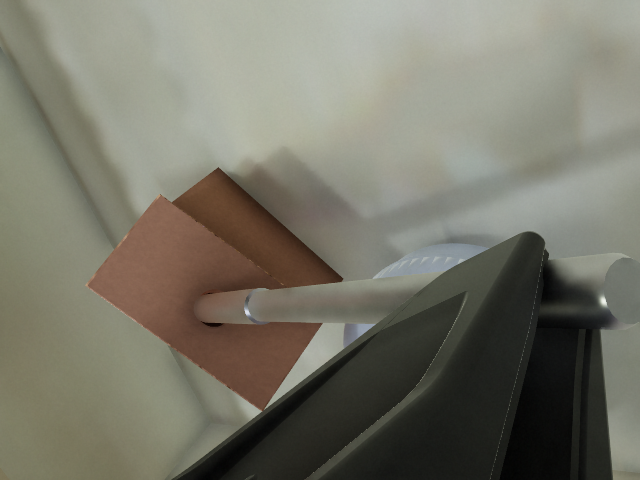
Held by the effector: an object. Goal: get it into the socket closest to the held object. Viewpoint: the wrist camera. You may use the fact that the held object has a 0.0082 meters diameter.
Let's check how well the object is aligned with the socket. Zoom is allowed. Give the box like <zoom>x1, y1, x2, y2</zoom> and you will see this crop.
<zoom>150, 270, 250, 370</zoom>
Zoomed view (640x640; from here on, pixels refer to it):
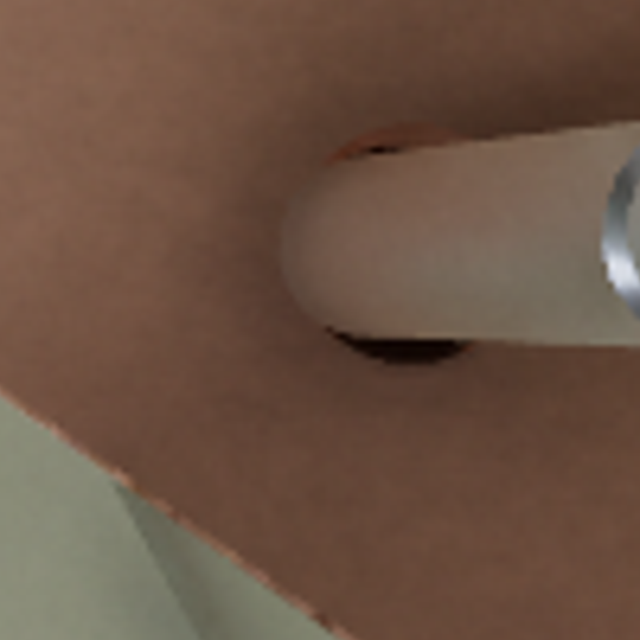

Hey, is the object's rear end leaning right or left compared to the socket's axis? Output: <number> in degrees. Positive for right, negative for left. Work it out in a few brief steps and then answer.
Leading end at (367, 246)
30 mm back along its center line: (556, 238)
If it were straight, that would be at (408, 199)
The difference has a component of 149.6 px right
At about 25.73 px/mm, that's 149.6 / 25.73 = 5.8 mm
Its rear end leans asin(5.8 / 30) = 11° that way, so its leading end points left
Answer: +11

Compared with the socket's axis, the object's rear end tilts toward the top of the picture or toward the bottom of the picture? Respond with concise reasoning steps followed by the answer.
Leading end at (367, 246)
30 mm back along its center line: (556, 238)
If it were straight, that would be at (408, 199)
The difference has a component of 35.5 px toward the bottom of the picture
At about 25.62 px/mm, that's 35.5 / 25.62 = 1.4 mm
Its rear end leans asin(1.4 / 30) = 3° that way, so its leading end points toward the top of the picture
Answer: down

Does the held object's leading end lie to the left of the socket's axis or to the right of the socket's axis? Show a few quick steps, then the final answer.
Leading end at (367, 246), socket at (413, 243)
Gap along the axis ≈ 1.1 mm
Pushed straight in, it lands at (366, 247)
Its miss has a component of 47.0 px left
Scale that way ≈ 21.94 px/mm
Offset = 47.0 / 21.94 = 2.1 mm
Answer: left
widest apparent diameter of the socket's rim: 244 px
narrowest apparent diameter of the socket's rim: 237 px
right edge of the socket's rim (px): (534, 244)
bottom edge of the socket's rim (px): (410, 365)
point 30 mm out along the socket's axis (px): (462, 196)
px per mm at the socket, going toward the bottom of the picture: 21.7
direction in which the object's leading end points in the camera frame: [-0.40, 0.10, 0.91]
